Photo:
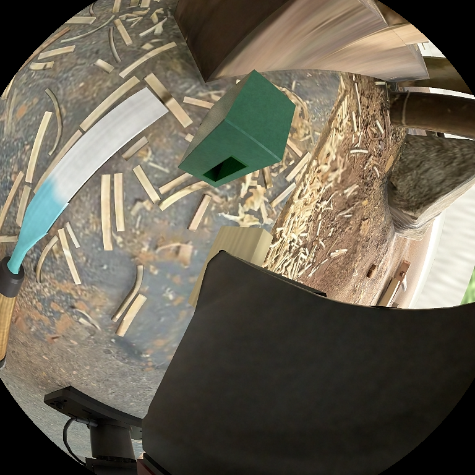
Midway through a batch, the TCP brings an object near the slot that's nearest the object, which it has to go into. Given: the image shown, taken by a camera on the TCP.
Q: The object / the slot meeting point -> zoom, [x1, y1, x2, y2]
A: [180, 100, 370, 290]
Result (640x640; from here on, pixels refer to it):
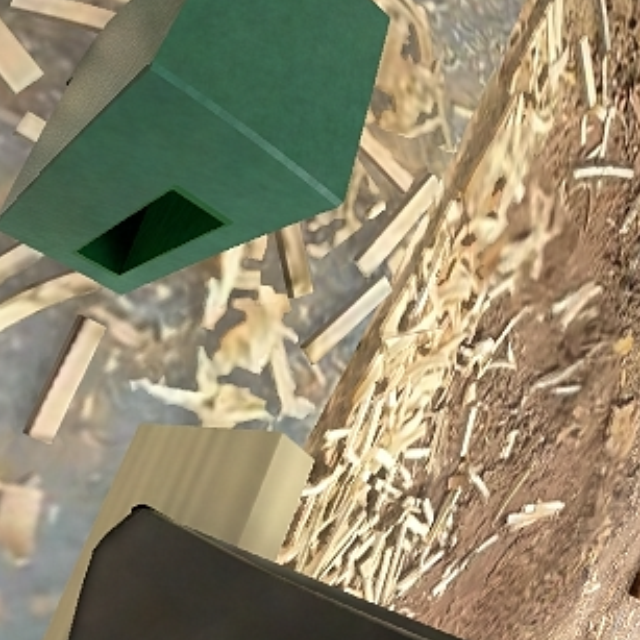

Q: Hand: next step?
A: Swing the object's rear end 6° right and 4° away from the camera, pivoting on its leading end. Twist it 8° counterclockwise, as seen from its rear end. Move the object 0.0204 m left and 0.0051 m toward the camera. Then guide it straight in.

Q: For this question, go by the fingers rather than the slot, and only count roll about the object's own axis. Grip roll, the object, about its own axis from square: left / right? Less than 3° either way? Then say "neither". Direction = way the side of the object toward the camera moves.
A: Right
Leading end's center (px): [219, 439]
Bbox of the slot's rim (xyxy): [75, 189, 225, 275]
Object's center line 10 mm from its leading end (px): [192, 502]
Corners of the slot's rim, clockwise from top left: [75, 251], [172, 189], [225, 224], [119, 275]
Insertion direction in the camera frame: [0.31, -0.94, 0.17]
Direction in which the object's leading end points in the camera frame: [0.39, -0.89, 0.24]
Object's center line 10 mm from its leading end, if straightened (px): [198, 505]
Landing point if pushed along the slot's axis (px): [264, 297]
